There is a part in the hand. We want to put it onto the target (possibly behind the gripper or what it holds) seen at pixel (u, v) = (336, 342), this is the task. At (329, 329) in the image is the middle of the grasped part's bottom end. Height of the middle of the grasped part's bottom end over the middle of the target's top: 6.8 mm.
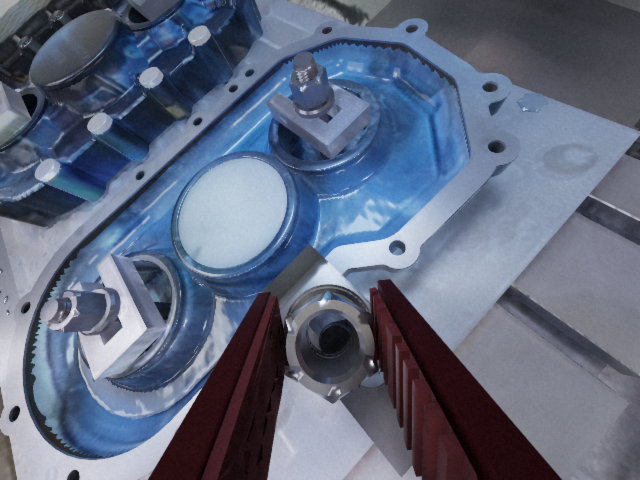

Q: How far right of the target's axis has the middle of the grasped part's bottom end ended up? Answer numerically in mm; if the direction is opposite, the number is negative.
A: -1.4

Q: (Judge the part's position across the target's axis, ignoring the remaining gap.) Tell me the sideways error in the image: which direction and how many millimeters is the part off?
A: Left, 1.4 mm

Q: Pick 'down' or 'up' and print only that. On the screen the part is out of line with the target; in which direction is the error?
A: up
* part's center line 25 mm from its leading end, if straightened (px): (311, 336)

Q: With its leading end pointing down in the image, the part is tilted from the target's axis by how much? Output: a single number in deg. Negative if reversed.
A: -5

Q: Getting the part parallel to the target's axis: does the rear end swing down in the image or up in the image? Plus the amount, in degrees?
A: up, 5°
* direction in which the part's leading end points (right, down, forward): [0.03, 0.23, 0.97]
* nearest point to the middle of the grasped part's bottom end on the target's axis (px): (333, 345)
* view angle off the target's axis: 11°

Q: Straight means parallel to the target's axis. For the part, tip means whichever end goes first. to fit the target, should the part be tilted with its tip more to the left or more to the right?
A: right

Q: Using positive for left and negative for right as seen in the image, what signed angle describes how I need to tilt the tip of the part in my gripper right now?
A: -11°
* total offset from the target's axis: 5.2 mm
